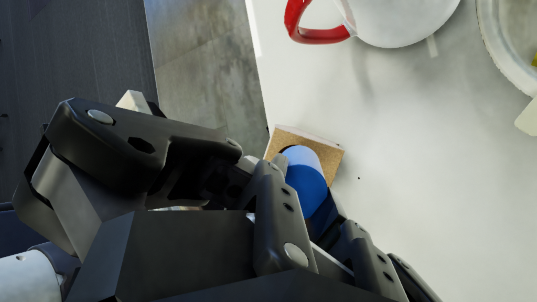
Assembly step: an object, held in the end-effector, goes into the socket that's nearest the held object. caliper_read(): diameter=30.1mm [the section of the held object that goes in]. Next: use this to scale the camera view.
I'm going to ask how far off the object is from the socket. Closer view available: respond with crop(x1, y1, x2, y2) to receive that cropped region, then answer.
crop(260, 110, 360, 210)
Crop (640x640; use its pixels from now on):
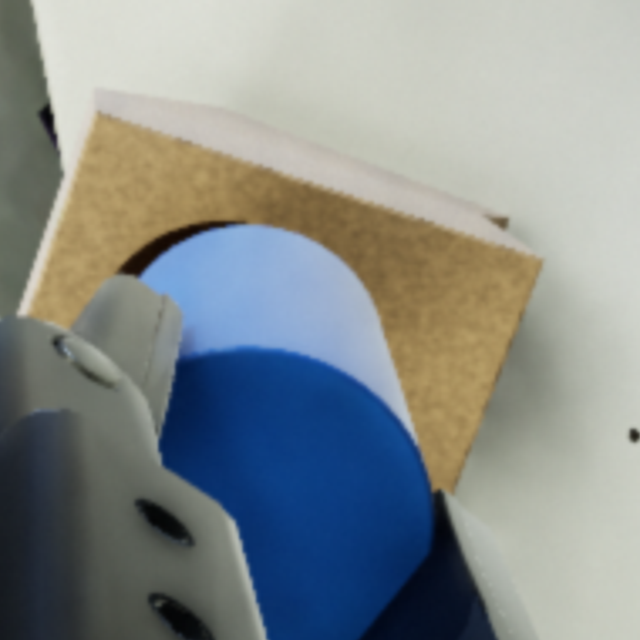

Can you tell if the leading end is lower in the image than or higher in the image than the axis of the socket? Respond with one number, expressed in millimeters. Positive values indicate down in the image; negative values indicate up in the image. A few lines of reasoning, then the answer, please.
Leading end at [247, 355], socket at [220, 347]
Gap along the axis ≈ 15.6 mm
Pushed straight in, it lands at [235, 325]
Its miss has a component of 22.2 px up in the image
Scale that way ≈ 8.07 px/mm
Offset = 22.2 / 8.07 = 2.8 mm
Answer: -2.8

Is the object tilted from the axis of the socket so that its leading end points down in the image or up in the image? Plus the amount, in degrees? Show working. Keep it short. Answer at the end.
Leading end at [247, 355]
50 mm back along its center line: [250, 497]
If it were straight, that would be at [300, 492]
The difference has a component of 5.4 px down in the image
At about 11.39 px/mm, that's 5.4 / 11.39 = 0.5 mm
Its rear end leans asin(0.5 / 50) = 1° that way, so its leading end points up in the image
Answer: Up, 1°

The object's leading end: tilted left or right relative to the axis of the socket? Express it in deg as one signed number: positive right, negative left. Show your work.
Leading end at [247, 355]
50 mm back along its center line: [250, 497]
If it were straight, that would be at [300, 492]
The difference has a component of 50.5 px left
At about 11.95 px/mm, that's 50.5 / 11.95 = 4.2 mm
Its rear end leans asin(4.2 / 50) = 5° that way, so its leading end points right
Answer: 5
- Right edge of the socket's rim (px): [351, 347]
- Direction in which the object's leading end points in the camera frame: [0.10, -0.19, 0.98]
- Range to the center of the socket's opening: 21.4 cm
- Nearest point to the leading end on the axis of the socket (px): [231, 378]
